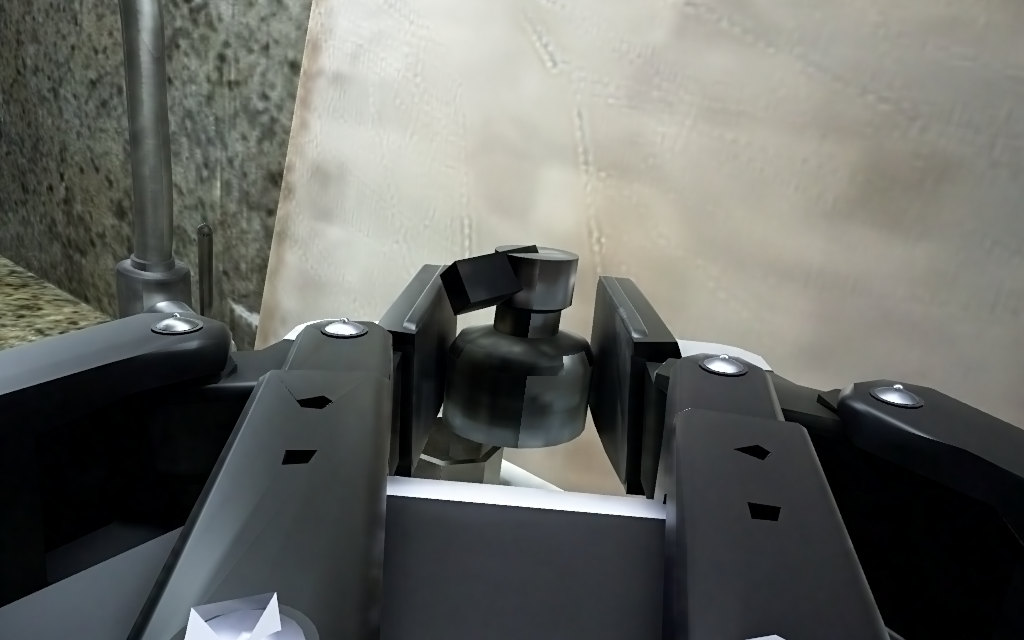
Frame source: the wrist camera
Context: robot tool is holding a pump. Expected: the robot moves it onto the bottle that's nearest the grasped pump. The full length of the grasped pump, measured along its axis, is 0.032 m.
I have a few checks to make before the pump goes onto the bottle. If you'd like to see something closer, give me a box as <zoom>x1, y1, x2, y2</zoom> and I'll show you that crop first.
<zoom>320, 120, 740, 540</zoom>
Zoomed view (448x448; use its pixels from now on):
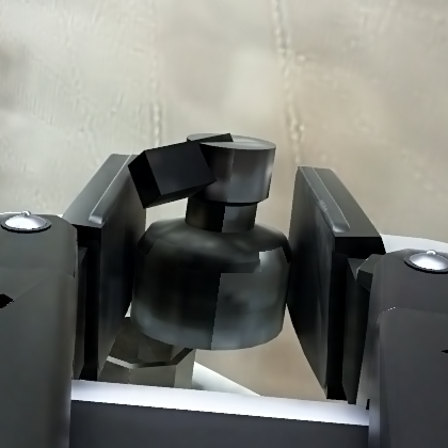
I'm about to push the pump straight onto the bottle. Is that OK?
No. Swing the pump's rear end 5° closer to the camera, pivoting on its leading end. Move the pump 11 mm left. Then guide it straight on.
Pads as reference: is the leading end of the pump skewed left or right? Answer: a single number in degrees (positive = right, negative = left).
-3
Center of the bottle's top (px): (137, 338)
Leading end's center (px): (206, 321)
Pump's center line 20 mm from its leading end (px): (222, 204)
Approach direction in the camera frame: [-0.13, 0.94, 0.31]
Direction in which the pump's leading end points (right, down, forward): [-0.13, 0.96, 0.24]
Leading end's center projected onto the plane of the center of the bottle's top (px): (203, 346)
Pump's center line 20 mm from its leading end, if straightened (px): (222, 207)
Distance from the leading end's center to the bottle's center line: 11 mm
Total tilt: 5°
